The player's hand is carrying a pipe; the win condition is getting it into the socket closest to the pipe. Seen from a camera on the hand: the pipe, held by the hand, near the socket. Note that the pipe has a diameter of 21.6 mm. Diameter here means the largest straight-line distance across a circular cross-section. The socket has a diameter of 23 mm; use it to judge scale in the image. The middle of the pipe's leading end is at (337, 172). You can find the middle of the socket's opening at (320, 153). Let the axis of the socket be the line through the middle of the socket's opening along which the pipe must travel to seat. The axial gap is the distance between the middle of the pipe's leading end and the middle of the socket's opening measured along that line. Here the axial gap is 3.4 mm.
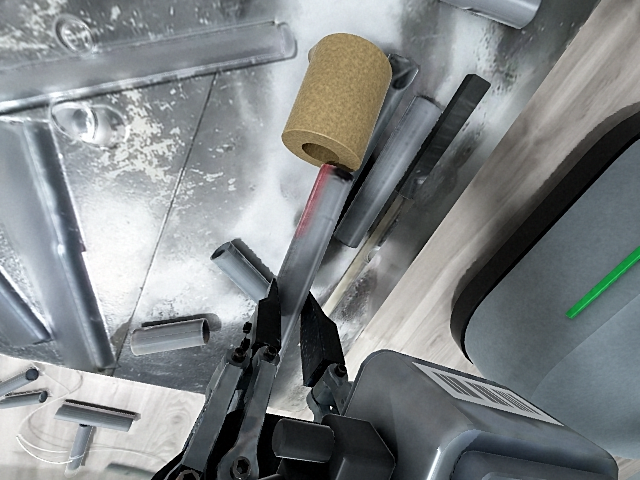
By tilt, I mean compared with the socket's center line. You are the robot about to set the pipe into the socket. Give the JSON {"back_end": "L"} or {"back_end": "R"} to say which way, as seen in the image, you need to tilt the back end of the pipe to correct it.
{"back_end": "R"}

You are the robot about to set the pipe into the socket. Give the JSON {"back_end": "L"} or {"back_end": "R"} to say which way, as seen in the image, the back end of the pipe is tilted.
{"back_end": "L"}

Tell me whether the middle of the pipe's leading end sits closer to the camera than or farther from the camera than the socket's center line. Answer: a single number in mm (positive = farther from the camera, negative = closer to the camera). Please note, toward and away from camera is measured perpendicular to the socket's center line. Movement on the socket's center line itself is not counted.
9.3

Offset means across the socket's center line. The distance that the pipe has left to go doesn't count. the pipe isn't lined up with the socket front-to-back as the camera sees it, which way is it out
back, away from the camera

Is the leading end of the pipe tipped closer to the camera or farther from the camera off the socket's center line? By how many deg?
5.4° closer

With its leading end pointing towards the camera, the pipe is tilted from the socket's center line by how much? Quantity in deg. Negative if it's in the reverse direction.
5.4
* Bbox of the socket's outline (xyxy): [301, 143, 339, 163]
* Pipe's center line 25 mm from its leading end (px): (322, 210)
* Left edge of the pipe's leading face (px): (321, 165)
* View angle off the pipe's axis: 76.5°
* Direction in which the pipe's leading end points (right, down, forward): [0.37, -0.93, 0.00]
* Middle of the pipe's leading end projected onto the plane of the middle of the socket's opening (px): (339, 167)
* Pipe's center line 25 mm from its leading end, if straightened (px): (324, 210)
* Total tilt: 5.6°
